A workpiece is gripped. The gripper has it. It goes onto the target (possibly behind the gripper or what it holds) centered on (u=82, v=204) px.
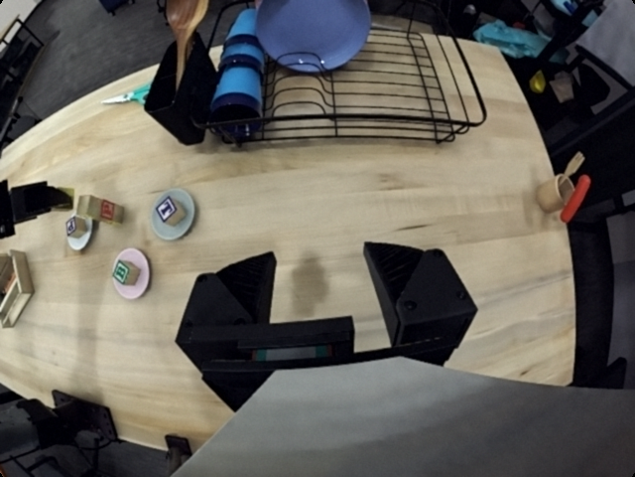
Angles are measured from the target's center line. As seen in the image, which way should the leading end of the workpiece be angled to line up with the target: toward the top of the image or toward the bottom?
bottom
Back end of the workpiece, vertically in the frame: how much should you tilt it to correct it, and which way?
14°, up
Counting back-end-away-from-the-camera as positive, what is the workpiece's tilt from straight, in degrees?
16 degrees
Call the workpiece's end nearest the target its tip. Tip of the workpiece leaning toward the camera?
Yes
